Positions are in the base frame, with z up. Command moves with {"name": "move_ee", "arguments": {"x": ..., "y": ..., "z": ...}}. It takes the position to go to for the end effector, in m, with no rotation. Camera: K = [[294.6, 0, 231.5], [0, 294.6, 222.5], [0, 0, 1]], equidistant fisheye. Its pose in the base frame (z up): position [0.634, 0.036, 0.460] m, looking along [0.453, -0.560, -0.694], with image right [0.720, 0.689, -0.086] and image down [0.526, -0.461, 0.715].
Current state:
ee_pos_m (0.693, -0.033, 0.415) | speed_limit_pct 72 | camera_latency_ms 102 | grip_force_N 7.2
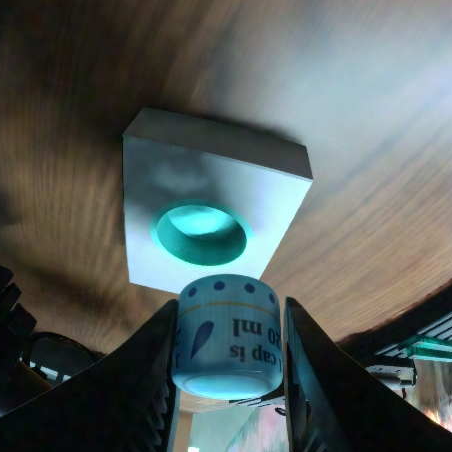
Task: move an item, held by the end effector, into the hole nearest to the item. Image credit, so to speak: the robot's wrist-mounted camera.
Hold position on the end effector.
{"name": "move_ee", "arguments": {"x": 0.693, "y": -0.033, "z": 0.415}}
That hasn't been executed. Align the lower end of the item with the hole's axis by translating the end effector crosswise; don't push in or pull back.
{"name": "move_ee", "arguments": {"x": 0.684, "y": -0.044, "z": 0.415}}
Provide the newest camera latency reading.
102 ms
